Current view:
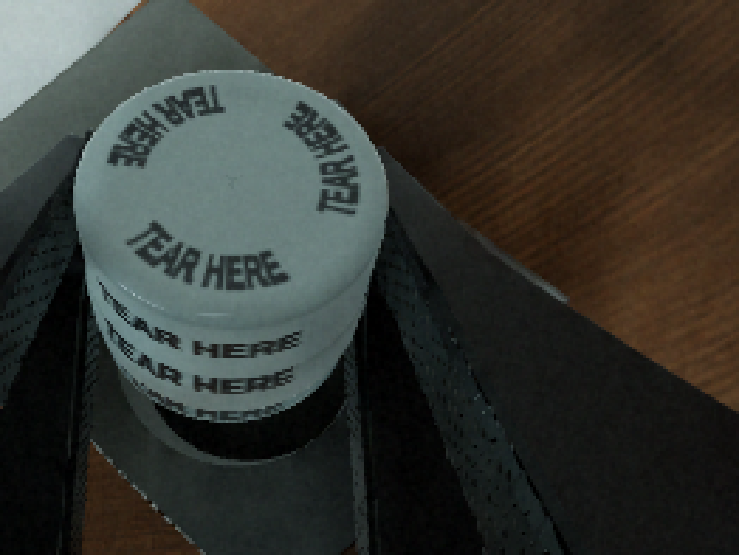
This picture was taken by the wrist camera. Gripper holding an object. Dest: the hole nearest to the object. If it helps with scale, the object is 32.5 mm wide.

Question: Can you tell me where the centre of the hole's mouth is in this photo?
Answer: (236, 352)
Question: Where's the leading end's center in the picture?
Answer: (226, 312)
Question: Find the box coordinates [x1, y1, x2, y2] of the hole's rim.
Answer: [117, 242, 358, 465]
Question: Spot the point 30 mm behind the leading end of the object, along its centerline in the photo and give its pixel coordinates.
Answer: (231, 192)
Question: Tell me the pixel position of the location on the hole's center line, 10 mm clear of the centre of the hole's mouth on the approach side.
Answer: (228, 344)
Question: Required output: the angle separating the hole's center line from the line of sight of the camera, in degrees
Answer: 8 degrees
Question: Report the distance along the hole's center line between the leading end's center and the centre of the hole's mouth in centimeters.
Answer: Unclear from nearly end-on: probably 0.4 to 1.6 cm. A look from the side would help.
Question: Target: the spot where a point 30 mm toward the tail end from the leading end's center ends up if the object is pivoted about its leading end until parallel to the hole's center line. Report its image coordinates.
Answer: (191, 263)
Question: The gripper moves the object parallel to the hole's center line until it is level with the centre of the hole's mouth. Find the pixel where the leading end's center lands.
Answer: (234, 323)
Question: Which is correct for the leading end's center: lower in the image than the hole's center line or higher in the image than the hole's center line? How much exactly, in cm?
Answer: higher, 0.4 cm
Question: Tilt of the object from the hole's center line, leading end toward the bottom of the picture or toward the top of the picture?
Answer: down
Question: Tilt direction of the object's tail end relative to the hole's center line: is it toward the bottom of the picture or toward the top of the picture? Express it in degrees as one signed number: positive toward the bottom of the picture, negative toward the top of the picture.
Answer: -15
